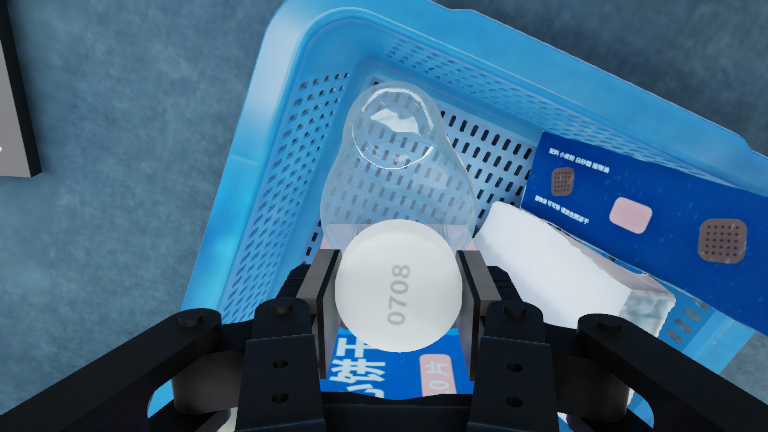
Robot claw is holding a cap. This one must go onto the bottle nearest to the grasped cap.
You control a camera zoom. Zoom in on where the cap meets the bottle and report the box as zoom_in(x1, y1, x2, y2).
zoom_in(300, 140, 500, 340)
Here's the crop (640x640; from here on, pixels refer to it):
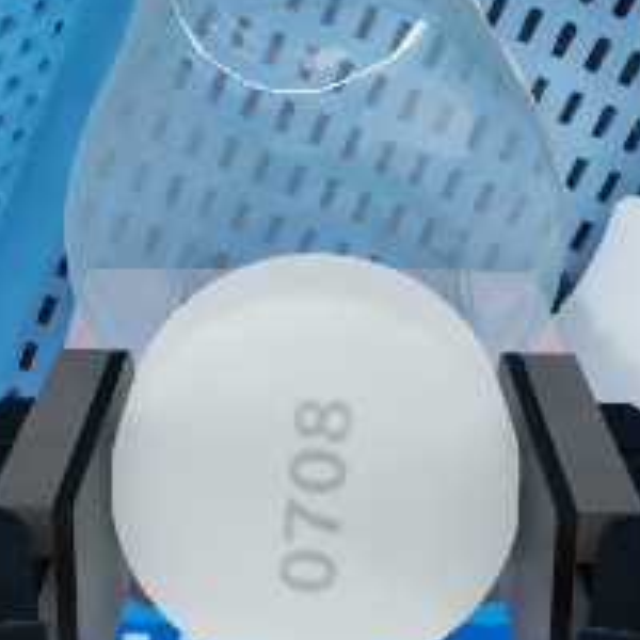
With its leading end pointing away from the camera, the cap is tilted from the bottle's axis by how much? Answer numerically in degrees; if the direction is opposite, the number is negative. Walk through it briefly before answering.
If it were straight, the cap would be seen about 30° from end-on
It's seen about 20° from end-on
Its back end leans 30 - 20 = 10° toward the camera, so its leading end points away from the camera
=> 10
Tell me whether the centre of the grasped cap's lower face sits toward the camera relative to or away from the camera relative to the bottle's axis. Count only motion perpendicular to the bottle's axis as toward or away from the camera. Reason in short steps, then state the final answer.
Leading end at x=315, y=430, bottle at x=321, y=376
Gap along the axis ≈ 6.0 mm
Pushed straight on, it lands at x=314, y=399
Its miss has a component of 23.7 px away from the camera
Scale that way ≈ 8.89 px/mm
Offset = 23.7 / 8.89 = 2.7 mm
=> Away
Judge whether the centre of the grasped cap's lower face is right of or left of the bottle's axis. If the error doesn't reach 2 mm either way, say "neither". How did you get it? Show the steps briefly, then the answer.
Leading end at x=315, y=430, bottle at x=321, y=376
Gap along the axis ≈ 6.0 mm
Pushed straight on, it lands at x=314, y=399
Its miss has a component of 8.0 px left
Scale that way ≈ 10.09 px/mm
Offset = 8.0 / 10.09 = 0.8 mm
=> neither
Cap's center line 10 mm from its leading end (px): x=315, y=469
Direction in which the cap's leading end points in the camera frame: [0.03, -0.24, 0.97]
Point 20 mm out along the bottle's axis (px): x=325, y=484
